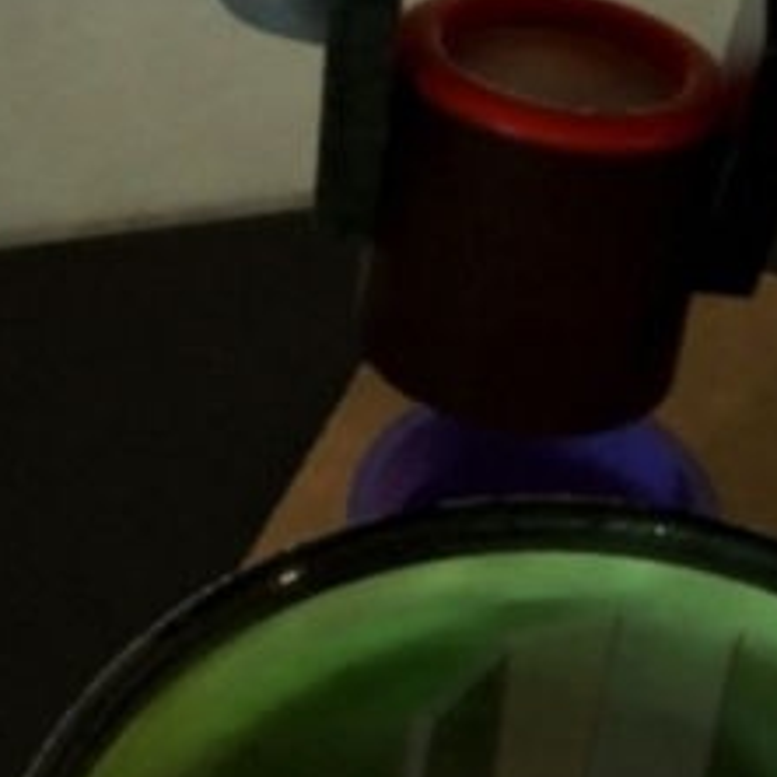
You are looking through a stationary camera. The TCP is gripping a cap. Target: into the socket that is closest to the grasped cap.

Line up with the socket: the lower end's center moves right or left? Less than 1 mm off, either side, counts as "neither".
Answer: Right
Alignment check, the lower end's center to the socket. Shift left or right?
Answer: Right
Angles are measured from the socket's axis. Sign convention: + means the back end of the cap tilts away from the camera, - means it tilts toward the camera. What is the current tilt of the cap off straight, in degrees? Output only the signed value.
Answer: +10
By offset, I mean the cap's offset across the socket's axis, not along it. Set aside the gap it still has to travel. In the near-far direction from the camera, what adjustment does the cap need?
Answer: Move it farther from the camera.
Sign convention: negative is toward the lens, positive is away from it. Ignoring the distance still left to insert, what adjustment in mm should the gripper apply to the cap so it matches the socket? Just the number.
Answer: 5.8
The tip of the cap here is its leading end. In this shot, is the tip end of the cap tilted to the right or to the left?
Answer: It's tilted to the left.
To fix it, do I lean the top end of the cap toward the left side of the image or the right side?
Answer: Left side
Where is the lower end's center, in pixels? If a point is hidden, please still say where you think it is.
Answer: (515, 345)
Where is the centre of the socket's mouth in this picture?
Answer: (535, 510)
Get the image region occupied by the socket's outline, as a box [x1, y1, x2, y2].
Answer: [371, 396, 698, 636]
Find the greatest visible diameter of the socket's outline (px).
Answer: 328 px
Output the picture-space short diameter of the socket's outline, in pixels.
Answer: 238 px
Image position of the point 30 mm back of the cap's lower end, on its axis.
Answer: (559, 114)
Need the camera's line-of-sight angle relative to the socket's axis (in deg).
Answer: 44 degrees
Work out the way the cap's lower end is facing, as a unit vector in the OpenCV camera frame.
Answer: [-0.17, 0.79, 0.59]
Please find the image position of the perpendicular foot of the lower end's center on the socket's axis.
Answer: (557, 317)
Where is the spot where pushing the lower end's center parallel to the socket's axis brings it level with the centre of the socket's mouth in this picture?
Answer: (496, 538)
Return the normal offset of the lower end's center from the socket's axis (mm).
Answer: 7.4 mm
